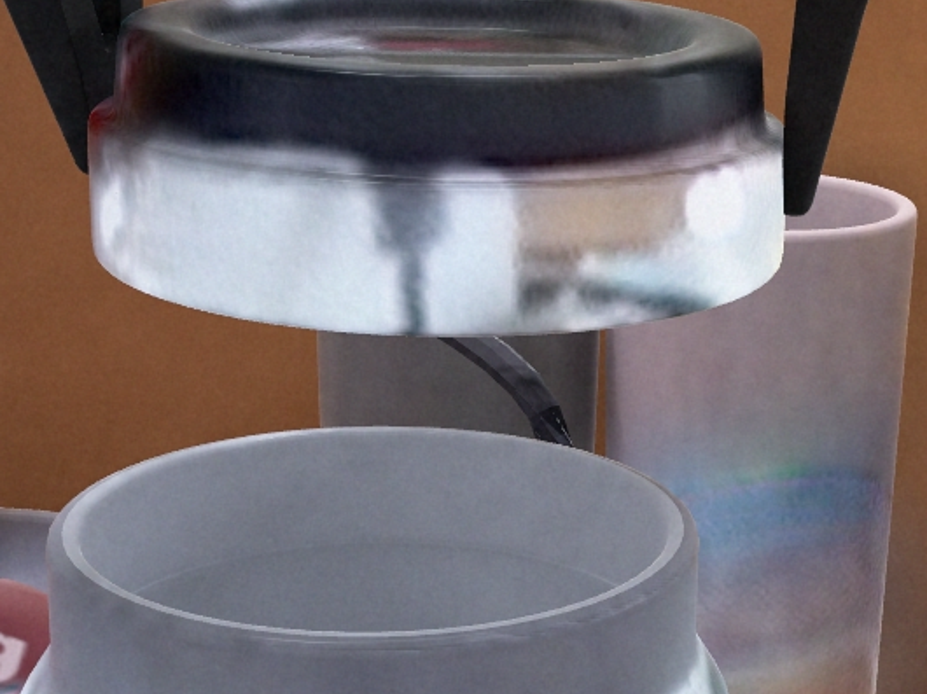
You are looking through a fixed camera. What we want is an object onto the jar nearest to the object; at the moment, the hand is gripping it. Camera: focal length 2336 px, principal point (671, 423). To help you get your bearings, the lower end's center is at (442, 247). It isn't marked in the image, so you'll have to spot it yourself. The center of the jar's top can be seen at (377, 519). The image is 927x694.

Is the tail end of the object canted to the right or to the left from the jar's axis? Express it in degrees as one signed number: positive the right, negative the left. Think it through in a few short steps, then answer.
Lower end at (442, 247)
20 mm back along its center line: (443, 88)
If it were straight, that would be at (442, 88)
The difference has a component of 1.1 px to the right
At about 8.21 px/mm, that's 1.1 / 8.21 = 0.1 mm
Its tail end leans asin(0.1 / 20) = 0° that way
So: 0
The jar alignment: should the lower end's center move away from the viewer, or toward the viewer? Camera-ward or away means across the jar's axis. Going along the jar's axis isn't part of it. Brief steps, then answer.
Lower end at (442, 247), jar at (377, 519)
Gap along the axis ≈ 33.3 mm
Pushed straight on, it lands at (441, 499)
Its miss has a component of 19.2 px away from the viewer
Scale that way ≈ 2.61 px/mm
Offset = 19.2 / 2.61 = 7.4 mm
So: Toward
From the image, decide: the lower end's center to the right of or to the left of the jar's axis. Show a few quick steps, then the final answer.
Lower end at (442, 247), jar at (377, 519)
Gap along the axis ≈ 33.3 mm
Pushed straight on, it lands at (441, 499)
Its miss has a component of 63.6 px to the right
Scale that way ≈ 7.9 px/mm
Offset = 63.6 / 7.9 = 8.1 mm
So: Right
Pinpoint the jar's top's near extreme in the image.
(373, 644)
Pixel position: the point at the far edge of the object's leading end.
(438, 178)
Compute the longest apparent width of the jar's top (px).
651 px
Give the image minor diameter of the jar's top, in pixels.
221 px
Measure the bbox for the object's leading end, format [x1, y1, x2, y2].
[93, 178, 780, 339]
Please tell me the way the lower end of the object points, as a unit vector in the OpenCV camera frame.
[-0.04, 0.95, 0.30]
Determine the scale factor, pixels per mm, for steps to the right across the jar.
8.0
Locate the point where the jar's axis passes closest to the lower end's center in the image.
(376, 261)
